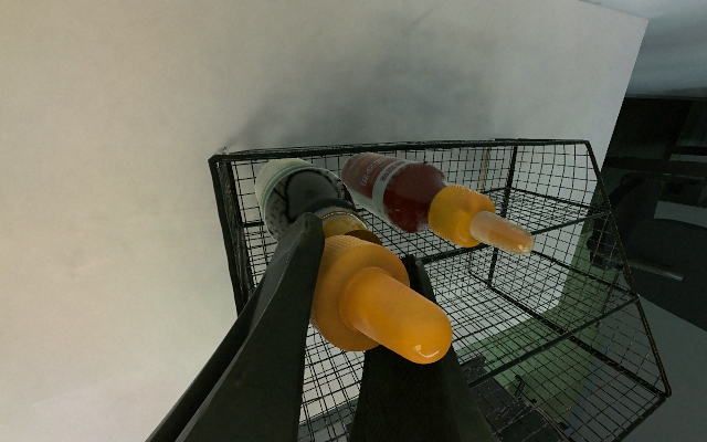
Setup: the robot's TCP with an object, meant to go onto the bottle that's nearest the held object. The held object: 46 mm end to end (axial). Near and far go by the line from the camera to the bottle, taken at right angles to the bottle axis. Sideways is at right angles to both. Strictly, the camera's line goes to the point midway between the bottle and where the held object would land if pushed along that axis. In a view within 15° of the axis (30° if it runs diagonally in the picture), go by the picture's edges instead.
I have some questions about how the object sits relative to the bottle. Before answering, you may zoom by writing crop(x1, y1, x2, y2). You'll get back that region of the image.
crop(190, 112, 520, 442)
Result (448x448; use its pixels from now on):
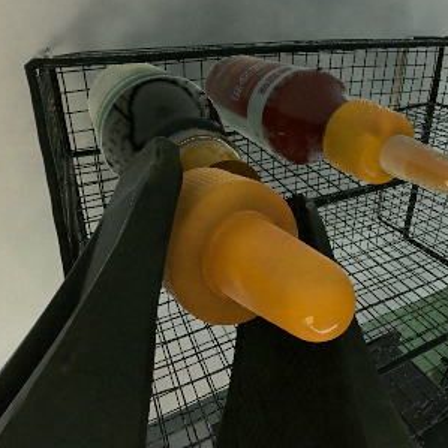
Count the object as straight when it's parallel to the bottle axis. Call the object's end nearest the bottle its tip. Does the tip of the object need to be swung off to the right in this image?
Yes.
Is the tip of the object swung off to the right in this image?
No.
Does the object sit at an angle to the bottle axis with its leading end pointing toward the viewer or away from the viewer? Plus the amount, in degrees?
Away, 12 degrees
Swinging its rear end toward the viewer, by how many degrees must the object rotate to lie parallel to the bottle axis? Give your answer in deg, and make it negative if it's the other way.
-12
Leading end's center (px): x=203, y=230
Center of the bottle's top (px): x=224, y=201
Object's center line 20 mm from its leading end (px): x=240, y=256
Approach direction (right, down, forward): [-0.40, -0.31, 0.86]
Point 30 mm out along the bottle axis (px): x=282, y=265
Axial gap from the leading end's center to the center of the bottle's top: 9.5 mm
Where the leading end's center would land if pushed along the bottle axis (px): x=190, y=212
